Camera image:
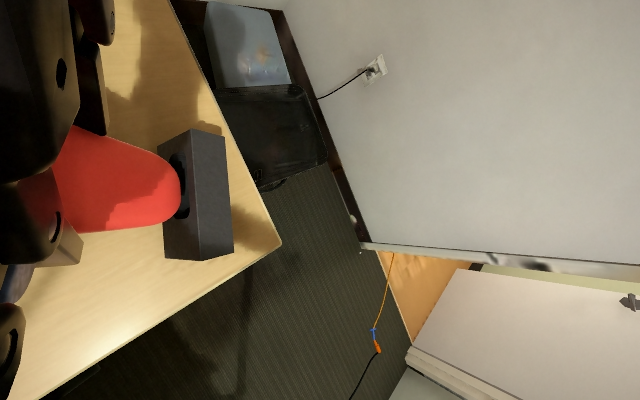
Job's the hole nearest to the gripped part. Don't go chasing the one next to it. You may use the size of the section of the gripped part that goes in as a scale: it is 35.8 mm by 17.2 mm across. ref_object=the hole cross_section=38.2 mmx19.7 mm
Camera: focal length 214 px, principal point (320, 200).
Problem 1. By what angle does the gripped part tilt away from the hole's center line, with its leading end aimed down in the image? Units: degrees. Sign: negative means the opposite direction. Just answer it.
6
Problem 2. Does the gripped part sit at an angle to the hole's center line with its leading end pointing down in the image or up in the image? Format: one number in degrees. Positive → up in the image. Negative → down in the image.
-6
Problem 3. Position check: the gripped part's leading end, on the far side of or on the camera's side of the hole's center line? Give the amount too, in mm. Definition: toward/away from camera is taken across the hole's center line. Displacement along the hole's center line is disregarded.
camera's side, 1.4 mm
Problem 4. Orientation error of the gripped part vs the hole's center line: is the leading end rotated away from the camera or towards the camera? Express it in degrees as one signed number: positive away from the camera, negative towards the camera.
20
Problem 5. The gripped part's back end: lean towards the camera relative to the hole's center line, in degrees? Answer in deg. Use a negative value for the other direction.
20
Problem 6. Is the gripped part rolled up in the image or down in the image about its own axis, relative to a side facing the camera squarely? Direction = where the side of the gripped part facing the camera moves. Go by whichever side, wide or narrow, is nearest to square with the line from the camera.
up
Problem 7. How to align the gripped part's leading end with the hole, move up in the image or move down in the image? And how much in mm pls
up, 4.0 mm
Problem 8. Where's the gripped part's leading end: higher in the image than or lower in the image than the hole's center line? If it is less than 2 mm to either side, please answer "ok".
lower
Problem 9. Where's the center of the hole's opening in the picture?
(178, 185)
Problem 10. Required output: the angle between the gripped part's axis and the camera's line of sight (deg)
47 degrees
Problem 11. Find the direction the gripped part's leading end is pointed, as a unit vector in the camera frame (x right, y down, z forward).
[0.20, 0.07, 0.98]
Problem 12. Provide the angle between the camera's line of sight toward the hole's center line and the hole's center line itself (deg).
65 degrees
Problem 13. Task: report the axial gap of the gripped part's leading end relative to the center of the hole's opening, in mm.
4.6 mm
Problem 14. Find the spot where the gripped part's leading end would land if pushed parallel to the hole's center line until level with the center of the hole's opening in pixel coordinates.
(180, 192)
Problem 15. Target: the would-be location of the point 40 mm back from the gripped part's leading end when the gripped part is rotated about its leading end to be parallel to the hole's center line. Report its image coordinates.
(56, 191)
